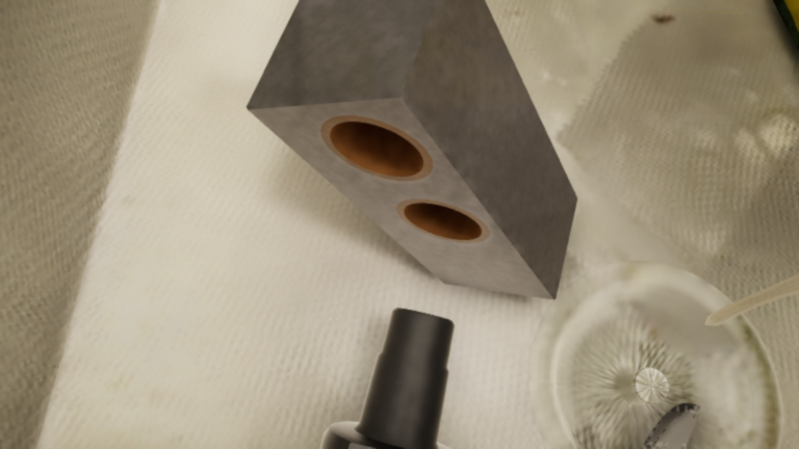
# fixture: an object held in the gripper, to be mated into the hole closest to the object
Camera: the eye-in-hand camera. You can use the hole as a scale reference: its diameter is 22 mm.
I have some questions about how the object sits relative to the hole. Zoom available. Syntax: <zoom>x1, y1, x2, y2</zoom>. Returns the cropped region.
<zoom>210, 49, 610, 449</zoom>
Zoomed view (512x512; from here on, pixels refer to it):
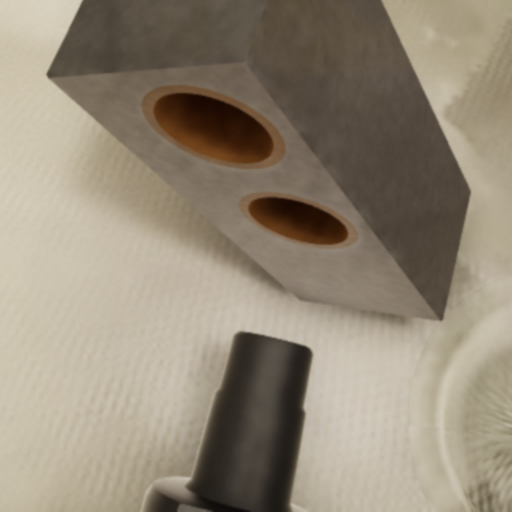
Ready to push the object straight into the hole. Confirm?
No. Tilt the object's rear end 5 degrees left and 8 degrees closer to the camera, pivoting on its leading end. Move the object 2.6 mm left and 8.0 mm closer to the camera. Then guide it straight in.
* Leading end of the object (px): x=274, y=340
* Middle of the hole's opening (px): x=297, y=222
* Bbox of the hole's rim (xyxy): [248, 197, 348, 244]
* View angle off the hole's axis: 68 degrees
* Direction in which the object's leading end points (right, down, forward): [0.23, -0.95, 0.21]
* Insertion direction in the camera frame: [0.30, -0.89, 0.34]
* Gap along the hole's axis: 24.1 mm
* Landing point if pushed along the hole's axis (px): x=305, y=238
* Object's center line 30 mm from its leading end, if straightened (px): x=229, y=484
